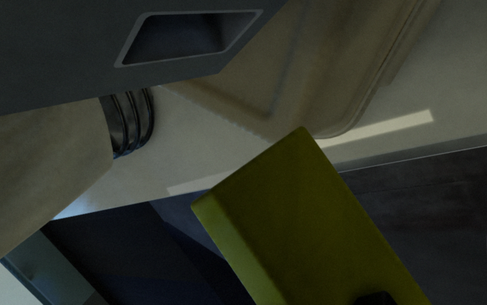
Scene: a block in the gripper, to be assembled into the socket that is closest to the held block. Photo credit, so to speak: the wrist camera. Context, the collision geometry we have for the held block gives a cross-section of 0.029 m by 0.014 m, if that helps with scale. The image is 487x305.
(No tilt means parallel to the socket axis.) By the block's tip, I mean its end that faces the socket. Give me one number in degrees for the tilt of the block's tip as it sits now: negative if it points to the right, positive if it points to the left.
+7°
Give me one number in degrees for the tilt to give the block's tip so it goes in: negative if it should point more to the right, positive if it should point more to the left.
-7°
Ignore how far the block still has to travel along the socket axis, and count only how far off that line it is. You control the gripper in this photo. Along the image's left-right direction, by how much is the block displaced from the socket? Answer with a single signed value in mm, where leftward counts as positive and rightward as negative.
+2 mm
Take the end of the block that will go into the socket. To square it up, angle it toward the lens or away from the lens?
Away from the lens
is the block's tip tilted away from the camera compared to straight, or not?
no
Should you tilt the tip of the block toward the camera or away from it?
away
